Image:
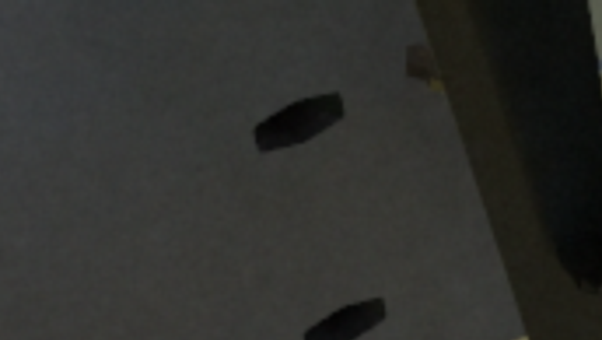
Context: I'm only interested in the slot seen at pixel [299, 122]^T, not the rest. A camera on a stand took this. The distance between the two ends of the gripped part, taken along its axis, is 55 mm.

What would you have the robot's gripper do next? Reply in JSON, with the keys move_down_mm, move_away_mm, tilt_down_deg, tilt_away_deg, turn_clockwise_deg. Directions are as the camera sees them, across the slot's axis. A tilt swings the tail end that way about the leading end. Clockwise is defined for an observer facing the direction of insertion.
{"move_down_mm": 8.7, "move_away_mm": -5.5, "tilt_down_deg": -10, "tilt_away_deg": -7, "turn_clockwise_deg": 0}
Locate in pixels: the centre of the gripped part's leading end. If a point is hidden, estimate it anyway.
[409, 50]
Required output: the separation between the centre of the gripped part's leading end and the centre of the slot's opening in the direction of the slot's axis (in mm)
7.1
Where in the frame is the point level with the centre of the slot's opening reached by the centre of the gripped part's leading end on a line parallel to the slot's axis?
[370, 43]
